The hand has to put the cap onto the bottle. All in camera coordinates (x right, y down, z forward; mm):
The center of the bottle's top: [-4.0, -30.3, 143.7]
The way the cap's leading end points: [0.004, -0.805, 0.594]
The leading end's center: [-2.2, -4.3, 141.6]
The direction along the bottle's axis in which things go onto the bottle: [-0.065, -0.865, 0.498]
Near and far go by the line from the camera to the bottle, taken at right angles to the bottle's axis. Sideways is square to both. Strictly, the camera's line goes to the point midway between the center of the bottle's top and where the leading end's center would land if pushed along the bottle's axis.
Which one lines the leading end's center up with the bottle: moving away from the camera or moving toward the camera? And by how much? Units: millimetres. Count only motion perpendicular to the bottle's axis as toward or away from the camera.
Toward, 11.2 mm
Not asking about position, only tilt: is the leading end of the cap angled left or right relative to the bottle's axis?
Right
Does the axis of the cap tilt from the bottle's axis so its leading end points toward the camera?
No
